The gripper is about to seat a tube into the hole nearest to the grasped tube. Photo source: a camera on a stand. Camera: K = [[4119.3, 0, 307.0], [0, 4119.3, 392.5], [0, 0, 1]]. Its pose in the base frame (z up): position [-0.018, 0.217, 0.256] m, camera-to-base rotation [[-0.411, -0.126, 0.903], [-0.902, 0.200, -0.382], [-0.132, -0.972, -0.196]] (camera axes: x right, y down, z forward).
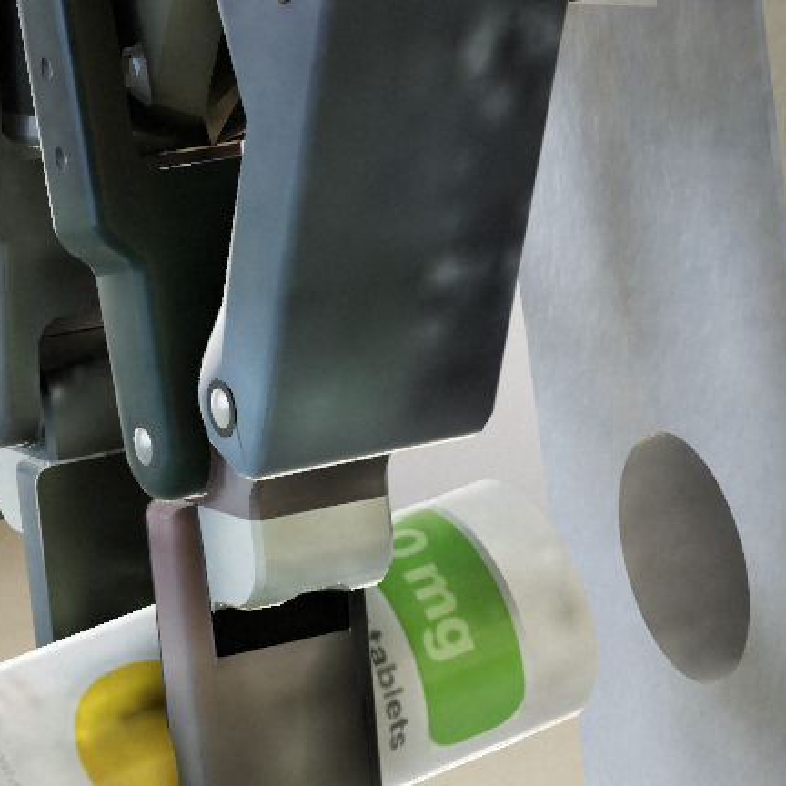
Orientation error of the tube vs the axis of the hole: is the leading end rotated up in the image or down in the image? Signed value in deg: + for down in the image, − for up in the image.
-7
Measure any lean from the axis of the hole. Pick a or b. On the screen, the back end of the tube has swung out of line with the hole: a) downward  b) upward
a
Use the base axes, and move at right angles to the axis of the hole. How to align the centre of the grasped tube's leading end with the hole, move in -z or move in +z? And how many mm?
0 mm
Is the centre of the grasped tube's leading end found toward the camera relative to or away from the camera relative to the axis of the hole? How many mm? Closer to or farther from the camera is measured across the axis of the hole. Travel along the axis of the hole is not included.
Away, 1 mm
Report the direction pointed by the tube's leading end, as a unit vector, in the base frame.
[0.09, -0.99, 0.10]
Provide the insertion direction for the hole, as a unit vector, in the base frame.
[0.00, -1.00, 0.00]
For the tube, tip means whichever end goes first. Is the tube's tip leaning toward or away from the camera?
It's leaning away from the camera.
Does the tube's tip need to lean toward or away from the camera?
It needs to lean toward the camera.
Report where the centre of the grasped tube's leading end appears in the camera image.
[524, 599]
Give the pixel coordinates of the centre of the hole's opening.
[682, 558]
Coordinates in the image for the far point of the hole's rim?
[626, 572]
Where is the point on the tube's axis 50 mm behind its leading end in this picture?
[140, 752]
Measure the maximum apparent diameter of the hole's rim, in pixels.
260 px
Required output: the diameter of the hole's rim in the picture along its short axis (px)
118 px
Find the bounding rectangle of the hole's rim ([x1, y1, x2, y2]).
[618, 432, 749, 684]
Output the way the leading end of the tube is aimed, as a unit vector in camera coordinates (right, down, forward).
[0.85, -0.31, 0.44]
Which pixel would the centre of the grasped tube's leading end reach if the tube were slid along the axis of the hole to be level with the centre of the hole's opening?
[680, 560]
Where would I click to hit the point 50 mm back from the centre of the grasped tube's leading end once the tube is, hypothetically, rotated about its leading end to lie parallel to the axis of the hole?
[114, 701]
